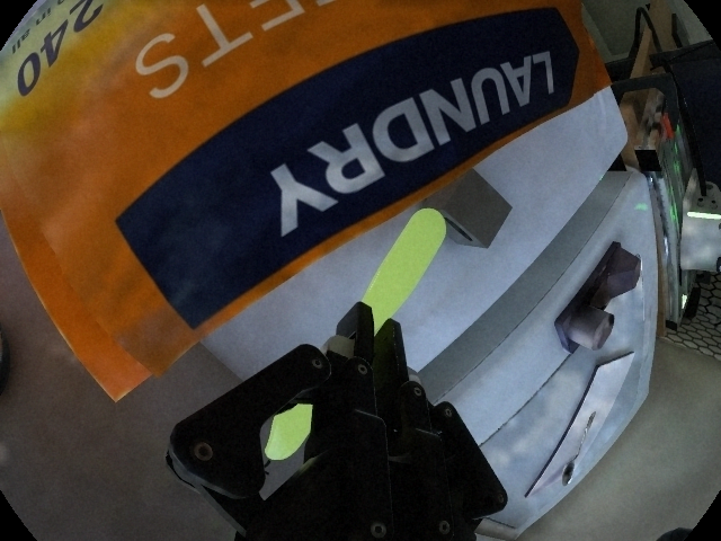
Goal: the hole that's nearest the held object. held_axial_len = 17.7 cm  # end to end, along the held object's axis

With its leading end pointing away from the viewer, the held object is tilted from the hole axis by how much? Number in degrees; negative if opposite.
+3

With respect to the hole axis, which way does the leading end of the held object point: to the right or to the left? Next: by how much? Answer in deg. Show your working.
Leading end at (438, 212)
50 mm back along its center line: (387, 289)
If it were straight, that would be at (385, 288)
The difference has a component of 2.6 px to the right
At about 1.91 px/mm, that's 2.6 / 1.91 = 1.4 mm
Its back end leans asin(1.4 / 50) = 2° that way, so its leading end points to the left
Answer: 2 degrees left
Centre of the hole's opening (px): (458, 229)
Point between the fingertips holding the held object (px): (367, 323)
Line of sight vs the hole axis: 74 degrees
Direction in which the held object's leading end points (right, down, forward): [0.56, -0.83, 0.02]
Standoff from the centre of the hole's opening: 2.4 mm
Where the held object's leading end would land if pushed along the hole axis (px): (440, 208)
